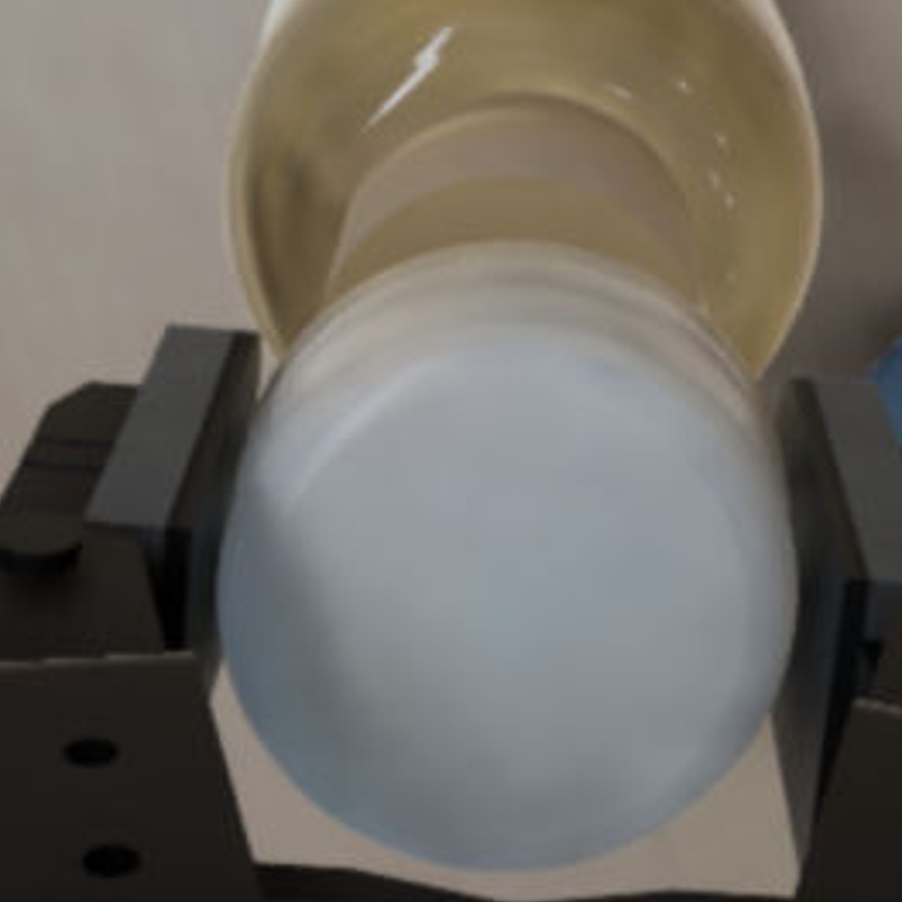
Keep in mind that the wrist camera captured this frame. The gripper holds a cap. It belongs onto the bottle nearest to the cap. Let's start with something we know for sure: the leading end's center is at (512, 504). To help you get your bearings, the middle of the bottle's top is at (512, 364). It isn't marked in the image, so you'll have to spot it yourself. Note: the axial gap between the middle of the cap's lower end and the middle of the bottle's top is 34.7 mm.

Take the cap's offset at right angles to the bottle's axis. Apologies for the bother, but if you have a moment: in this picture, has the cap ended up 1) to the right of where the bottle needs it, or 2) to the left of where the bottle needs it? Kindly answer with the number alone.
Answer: 1
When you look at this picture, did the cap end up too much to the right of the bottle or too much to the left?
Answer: right
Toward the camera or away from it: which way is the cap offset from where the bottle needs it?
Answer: Toward
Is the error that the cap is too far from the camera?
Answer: No
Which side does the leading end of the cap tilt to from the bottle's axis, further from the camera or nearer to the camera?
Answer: Further
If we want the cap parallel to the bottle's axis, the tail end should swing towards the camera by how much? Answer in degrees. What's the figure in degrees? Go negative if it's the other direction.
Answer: -5
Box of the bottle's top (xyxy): [312, 175, 710, 545]
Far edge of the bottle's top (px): (499, 546)
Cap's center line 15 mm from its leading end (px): (509, 582)
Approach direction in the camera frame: [-0.04, -0.26, 0.96]
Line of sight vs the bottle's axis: 23°
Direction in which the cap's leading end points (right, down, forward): [-0.05, -0.17, 0.98]
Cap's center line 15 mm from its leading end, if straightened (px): (506, 600)
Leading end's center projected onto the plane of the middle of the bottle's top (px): (524, 331)
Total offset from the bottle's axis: 3.3 mm
